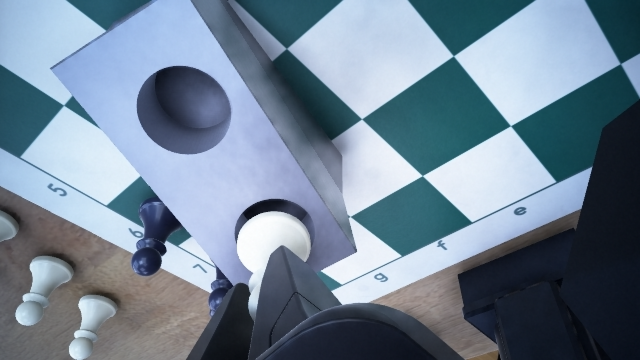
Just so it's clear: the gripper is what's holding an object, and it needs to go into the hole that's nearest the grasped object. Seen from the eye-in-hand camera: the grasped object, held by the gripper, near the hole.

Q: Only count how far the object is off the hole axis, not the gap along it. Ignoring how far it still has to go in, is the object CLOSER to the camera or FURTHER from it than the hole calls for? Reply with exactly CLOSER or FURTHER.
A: FURTHER
